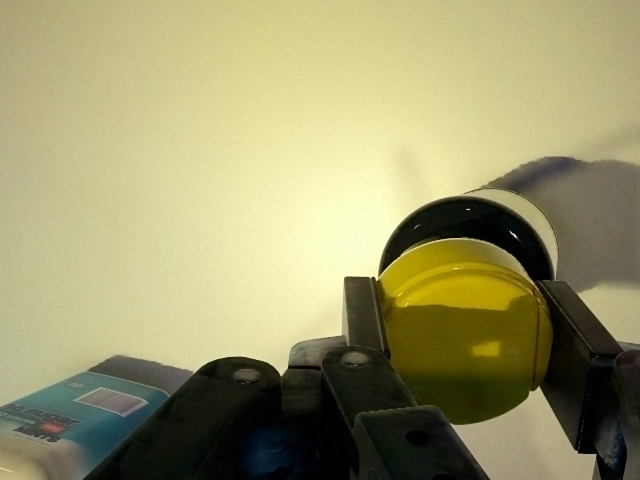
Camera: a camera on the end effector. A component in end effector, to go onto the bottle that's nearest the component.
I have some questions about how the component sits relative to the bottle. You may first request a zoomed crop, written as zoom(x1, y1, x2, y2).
zoom(340, 150, 640, 450)
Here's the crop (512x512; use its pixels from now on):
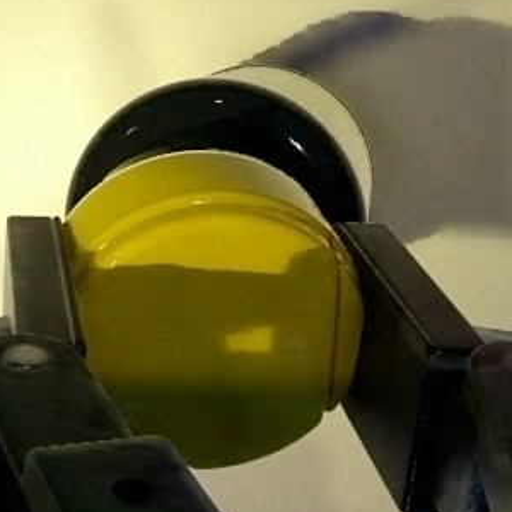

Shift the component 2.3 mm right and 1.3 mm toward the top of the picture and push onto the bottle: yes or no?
No. That move goes the wrong way. Swing the component's rear end 19 deg left and 21 deg toward the top of the picture, pivoting on its leading end. Move the component 2.3 mm left and 1.3 mm toward the top of the picture. Then slide it straight on.

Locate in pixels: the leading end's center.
(188, 279)

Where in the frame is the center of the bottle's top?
(183, 256)

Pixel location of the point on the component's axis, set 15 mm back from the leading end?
(209, 343)

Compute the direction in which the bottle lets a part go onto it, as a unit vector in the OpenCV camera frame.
[0.32, -0.10, 0.94]

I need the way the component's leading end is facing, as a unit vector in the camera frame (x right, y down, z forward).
[-0.02, -0.45, 0.89]

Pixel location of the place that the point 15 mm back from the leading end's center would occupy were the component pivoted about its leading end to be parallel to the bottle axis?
(170, 302)

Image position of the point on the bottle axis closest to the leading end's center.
(171, 269)

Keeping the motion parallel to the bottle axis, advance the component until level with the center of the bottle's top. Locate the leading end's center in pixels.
(199, 266)
